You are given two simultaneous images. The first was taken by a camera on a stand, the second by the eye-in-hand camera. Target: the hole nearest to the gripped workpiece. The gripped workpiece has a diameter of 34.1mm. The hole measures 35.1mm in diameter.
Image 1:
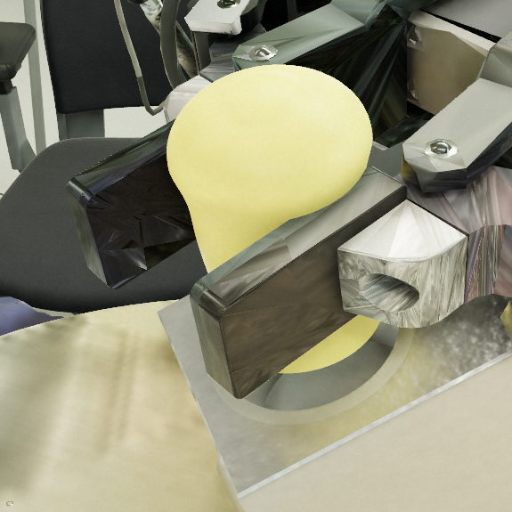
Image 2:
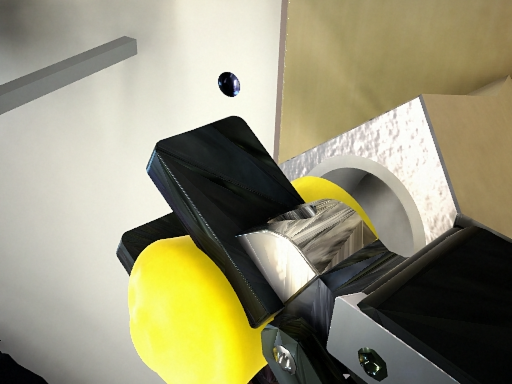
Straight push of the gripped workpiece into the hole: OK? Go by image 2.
Not yet. Swing the gripped workpiece's back end 11 degrees up in the image and 8 degrees towards the camera, pivoting on its leading end. Then push it straight in.

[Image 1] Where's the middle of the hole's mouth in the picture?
(308,337)

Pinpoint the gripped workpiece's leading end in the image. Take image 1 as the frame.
(292,302)

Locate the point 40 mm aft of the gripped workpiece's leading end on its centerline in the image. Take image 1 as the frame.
(267,137)

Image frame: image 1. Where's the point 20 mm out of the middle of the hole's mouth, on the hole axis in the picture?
(274,265)

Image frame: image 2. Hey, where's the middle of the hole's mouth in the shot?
(350,238)

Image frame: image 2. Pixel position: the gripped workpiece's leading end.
(326,245)

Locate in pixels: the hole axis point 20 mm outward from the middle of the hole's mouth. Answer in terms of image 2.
(294,253)

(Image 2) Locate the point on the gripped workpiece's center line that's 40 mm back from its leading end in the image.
(184,322)

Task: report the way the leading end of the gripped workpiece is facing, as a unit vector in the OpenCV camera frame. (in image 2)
[0.76, -0.31, 0.57]

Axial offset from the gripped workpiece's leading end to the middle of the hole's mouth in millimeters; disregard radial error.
9.5 mm

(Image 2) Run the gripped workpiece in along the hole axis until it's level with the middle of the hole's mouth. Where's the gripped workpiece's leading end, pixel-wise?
(351,238)

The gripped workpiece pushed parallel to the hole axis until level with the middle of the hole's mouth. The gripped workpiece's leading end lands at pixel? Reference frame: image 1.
(308,335)
